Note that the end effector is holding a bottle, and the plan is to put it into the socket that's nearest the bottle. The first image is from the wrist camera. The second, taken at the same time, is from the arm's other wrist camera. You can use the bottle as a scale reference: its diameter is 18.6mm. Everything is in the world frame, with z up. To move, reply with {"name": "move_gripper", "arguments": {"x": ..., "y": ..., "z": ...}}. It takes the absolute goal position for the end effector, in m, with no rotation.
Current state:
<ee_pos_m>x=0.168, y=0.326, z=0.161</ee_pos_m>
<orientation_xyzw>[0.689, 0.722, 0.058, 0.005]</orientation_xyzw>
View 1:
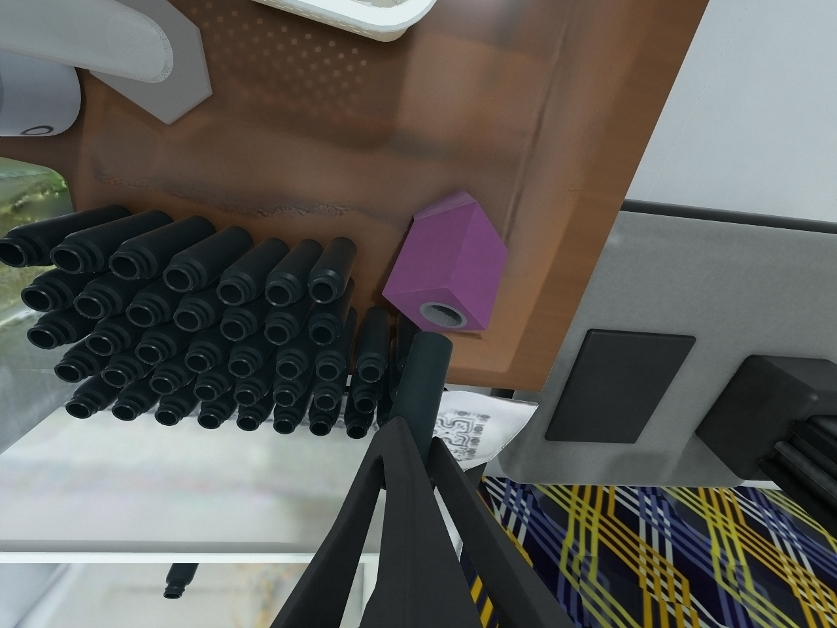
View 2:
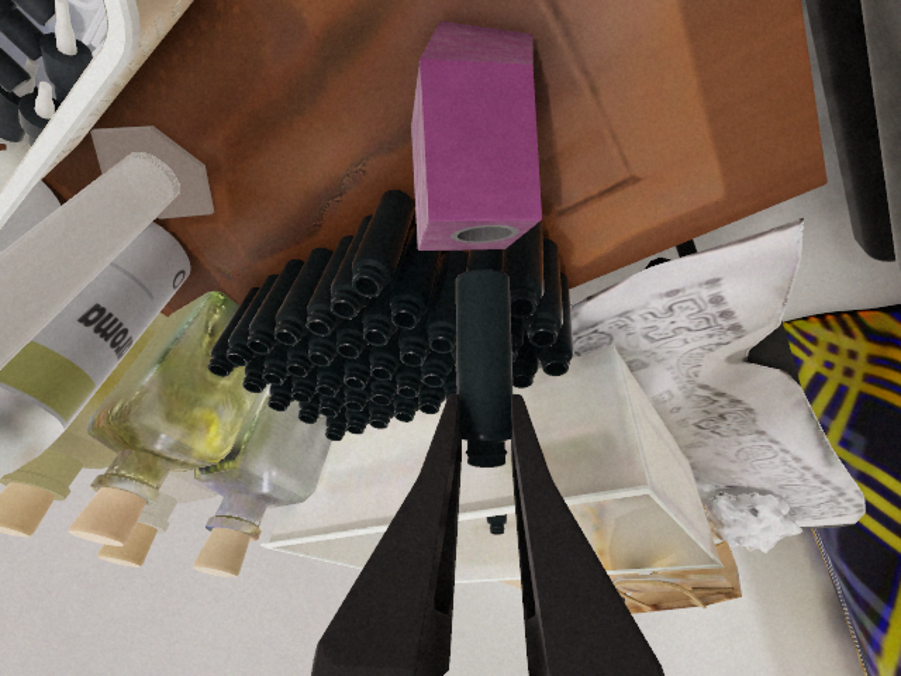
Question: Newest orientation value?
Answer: [0.689, 0.722, 0.058, 0.005]

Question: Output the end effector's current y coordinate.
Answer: 0.326
